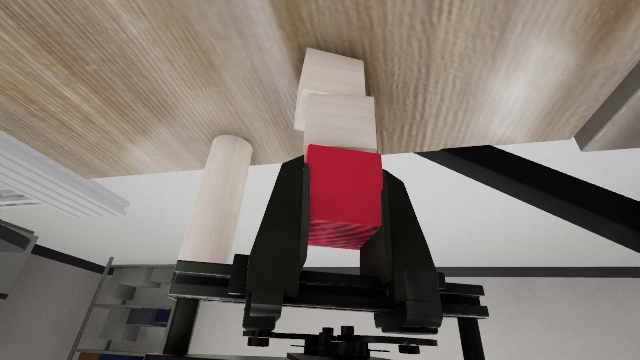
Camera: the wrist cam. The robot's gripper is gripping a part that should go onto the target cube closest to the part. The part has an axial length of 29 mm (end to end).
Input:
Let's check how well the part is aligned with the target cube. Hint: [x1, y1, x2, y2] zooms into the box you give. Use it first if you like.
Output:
[270, 70, 450, 250]
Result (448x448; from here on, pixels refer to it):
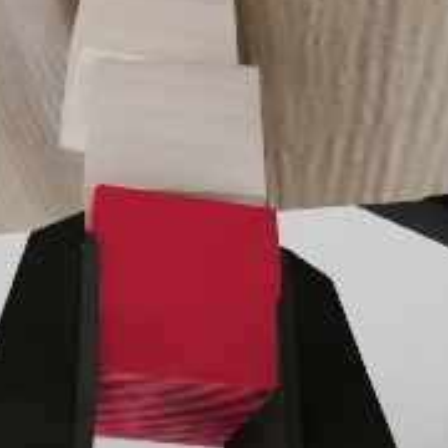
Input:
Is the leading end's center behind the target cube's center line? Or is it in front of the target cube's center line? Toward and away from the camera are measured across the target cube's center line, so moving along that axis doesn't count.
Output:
In front
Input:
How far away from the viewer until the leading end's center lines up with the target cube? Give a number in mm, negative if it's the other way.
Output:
5.9
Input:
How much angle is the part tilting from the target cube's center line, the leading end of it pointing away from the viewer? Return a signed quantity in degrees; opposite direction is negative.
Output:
-1
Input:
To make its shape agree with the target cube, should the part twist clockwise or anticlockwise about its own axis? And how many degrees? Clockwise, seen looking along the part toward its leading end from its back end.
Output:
Anticlockwise, 10°
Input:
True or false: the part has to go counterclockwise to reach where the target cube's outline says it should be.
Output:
True.
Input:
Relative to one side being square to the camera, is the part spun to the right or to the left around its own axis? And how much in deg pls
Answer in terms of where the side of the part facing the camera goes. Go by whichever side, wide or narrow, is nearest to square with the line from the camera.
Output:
Right, 13°
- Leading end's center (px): (167, 244)
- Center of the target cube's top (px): (168, 241)
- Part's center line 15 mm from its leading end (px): (166, 325)
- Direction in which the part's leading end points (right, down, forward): [0.04, -0.87, 0.49]
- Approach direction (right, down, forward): [0.05, -0.86, 0.51]
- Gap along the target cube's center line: 4.5 mm
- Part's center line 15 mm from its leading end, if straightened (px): (165, 324)
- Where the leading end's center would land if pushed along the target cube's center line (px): (167, 222)
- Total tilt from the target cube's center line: 1°
